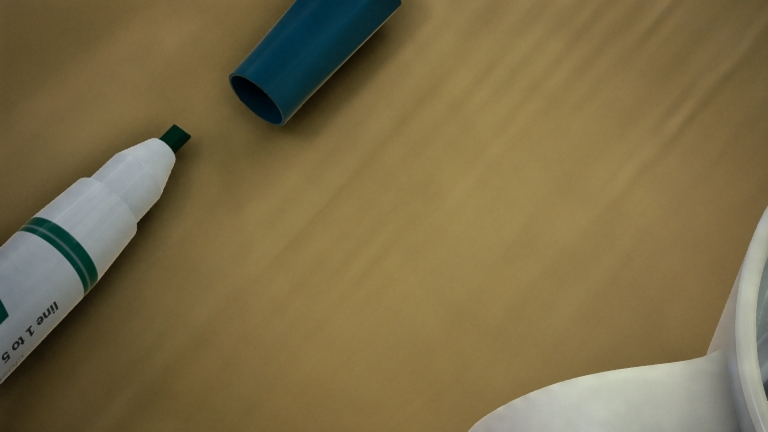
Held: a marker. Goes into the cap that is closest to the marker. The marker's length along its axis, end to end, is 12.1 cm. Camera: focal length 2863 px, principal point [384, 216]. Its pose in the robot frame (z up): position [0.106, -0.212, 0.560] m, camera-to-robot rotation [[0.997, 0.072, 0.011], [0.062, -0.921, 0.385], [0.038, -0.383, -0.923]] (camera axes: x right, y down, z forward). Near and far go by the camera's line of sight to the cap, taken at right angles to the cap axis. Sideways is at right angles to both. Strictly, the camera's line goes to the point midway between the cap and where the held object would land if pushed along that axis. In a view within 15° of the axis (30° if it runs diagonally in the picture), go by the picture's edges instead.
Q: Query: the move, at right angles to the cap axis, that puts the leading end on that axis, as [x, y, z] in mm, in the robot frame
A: [6.7, -4.7, 5.8]
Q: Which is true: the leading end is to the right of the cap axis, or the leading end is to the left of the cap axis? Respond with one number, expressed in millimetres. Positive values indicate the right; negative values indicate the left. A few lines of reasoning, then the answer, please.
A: Leading end at [186, 128], cap at [256, 99]
Gap along the axis ≈ 11.5 mm
Pushed straight in, it lands at [224, 88]
Its miss has a component of 31.3 px to the left
Scale that way ≈ 5.09 px/mm
Offset = 31.3 / 5.09 = 6.1 mm
So: -6.1
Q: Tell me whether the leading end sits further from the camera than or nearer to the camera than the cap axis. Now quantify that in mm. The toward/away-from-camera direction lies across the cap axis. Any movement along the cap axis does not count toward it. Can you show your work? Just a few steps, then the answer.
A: Leading end at [186, 128], cap at [256, 99]
Gap along the axis ≈ 11.5 mm
Pushed straight in, it lands at [224, 88]
Its miss has a component of 13.2 px further from the camera
Scale that way ≈ 1.66 px/mm
Offset = 13.2 / 1.66 = 8.0 mm
So: further, 8.0 mm
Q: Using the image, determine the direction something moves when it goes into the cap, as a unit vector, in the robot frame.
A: [0.58, 0.81, -0.01]
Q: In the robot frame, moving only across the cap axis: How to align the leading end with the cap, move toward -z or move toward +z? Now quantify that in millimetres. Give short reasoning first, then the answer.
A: Move to the right ≈ 6.1 mm, along [0.78, -0.56, -0.29]
Move further from the camera ≈ -7.9 mm, along [-0.24, 0.16, -0.96]
z: 6.1 × -0.29 + -7.9 × -0.96 = 5.8 mm
So: +z, 5.8 mm
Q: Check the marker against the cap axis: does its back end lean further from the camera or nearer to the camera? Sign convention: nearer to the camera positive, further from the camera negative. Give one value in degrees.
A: 9
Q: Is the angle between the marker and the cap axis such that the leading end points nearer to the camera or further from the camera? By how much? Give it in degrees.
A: further, 9 degrees
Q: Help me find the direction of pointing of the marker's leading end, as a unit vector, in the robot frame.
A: [0.55, 0.82, -0.17]
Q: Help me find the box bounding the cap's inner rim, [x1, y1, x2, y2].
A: [231, 75, 281, 123]
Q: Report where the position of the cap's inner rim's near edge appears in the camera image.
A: [264, 91]
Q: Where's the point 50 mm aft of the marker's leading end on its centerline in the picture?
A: [20, 296]
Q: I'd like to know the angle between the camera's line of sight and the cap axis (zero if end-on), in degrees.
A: 71 degrees
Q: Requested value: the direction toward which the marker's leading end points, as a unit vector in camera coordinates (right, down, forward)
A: [0.60, -0.65, 0.47]
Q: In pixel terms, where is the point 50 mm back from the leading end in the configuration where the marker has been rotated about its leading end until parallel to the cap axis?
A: [16, 310]
